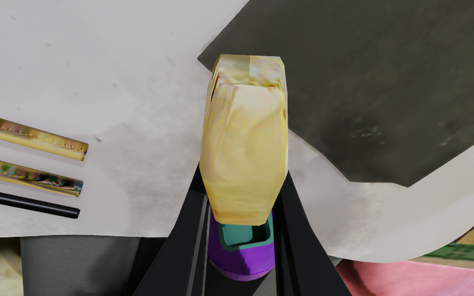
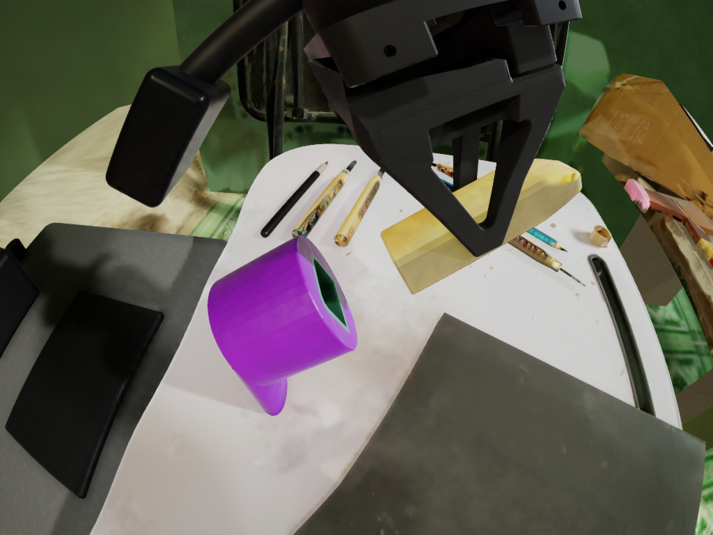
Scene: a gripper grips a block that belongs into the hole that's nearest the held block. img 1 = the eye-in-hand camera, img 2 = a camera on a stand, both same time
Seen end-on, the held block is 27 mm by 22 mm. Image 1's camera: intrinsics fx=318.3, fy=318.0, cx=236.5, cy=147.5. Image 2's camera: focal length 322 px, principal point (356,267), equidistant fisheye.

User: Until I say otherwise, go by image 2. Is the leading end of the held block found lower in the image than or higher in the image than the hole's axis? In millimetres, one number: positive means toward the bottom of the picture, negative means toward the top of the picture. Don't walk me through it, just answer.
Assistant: 0.7
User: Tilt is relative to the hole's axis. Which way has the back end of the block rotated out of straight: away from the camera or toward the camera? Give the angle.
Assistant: Toward the camera, 2°
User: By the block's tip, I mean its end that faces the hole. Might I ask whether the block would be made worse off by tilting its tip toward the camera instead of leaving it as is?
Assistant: No
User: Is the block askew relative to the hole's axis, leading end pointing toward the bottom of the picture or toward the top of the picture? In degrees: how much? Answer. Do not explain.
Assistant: 2° down
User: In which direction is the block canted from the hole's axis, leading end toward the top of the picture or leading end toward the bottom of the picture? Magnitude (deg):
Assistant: 2° down
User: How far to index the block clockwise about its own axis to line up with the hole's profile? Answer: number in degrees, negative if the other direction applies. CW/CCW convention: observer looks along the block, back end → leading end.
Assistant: -13
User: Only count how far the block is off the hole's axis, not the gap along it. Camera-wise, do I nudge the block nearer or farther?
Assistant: nearer
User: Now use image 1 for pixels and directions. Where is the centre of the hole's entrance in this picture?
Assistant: (245,224)
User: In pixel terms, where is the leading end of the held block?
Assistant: (241,203)
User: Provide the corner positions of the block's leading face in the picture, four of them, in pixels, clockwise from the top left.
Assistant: (216,182), (267,184), (267,226), (213,223)
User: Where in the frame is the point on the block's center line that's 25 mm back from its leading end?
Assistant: (242,190)
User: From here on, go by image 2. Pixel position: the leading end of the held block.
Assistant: (394,261)
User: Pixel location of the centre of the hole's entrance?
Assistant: (329,291)
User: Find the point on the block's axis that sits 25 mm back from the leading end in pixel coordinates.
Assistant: (442,235)
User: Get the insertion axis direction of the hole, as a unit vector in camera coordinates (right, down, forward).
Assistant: [-0.89, 0.44, 0.12]
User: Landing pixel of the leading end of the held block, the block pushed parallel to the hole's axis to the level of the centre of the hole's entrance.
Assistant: (332,291)
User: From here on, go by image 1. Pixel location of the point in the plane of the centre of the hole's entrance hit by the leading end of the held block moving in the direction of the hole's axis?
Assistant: (240,218)
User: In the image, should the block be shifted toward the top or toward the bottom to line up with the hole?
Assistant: Toward the bottom
